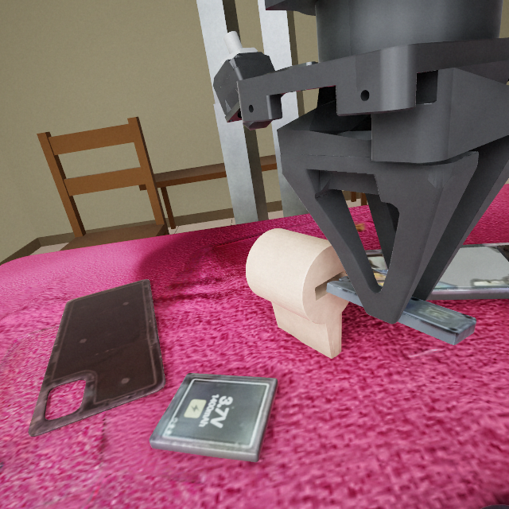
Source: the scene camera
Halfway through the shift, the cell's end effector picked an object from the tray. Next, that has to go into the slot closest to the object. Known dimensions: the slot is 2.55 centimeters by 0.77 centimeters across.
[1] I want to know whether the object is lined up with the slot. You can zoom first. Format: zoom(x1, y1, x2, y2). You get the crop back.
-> zoom(229, 180, 509, 460)
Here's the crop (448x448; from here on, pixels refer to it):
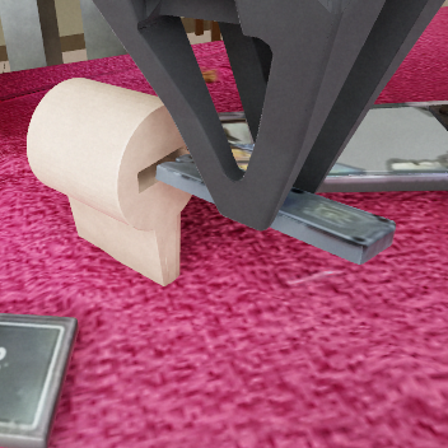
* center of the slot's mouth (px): [164, 167]
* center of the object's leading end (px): [172, 163]
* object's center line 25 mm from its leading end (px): [238, 188]
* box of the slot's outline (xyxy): [137, 146, 187, 193]
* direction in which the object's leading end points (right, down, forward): [-0.62, -0.24, 0.75]
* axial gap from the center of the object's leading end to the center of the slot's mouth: 4 mm
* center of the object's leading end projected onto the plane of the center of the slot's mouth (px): [162, 160]

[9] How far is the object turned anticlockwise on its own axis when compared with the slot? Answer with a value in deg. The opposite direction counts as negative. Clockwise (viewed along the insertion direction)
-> -13

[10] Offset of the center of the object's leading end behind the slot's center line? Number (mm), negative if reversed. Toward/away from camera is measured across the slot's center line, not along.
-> -2

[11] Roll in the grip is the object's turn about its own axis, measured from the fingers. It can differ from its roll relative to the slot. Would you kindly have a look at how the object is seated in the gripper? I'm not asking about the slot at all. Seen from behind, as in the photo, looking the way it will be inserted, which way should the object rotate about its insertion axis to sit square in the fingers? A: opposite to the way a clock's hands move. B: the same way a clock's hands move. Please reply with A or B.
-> A

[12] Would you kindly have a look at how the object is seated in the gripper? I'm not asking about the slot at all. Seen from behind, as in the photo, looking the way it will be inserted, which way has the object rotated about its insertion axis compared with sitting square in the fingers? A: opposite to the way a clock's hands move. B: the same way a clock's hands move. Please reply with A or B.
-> B

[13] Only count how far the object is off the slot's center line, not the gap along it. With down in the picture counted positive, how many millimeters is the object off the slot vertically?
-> -2 mm

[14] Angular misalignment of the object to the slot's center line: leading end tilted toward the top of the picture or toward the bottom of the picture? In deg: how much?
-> up, 1°
